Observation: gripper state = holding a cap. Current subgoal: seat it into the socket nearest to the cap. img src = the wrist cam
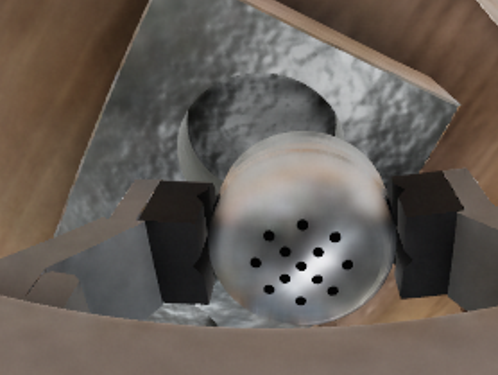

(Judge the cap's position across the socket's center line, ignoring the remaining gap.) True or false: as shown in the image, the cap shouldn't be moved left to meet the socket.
False

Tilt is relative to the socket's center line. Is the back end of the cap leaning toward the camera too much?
Yes

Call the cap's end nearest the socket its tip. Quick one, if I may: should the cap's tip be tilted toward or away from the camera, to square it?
Toward

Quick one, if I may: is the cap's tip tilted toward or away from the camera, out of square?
Away

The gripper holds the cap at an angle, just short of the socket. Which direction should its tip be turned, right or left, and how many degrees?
Left, 4 degrees

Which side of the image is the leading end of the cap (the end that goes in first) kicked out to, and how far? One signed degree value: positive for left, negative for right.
-4°

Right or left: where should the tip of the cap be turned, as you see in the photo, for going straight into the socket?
left

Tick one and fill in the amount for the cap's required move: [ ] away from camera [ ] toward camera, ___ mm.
Toward camera, 10 mm

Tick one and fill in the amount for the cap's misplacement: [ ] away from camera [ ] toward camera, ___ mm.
Away from camera, 10 mm
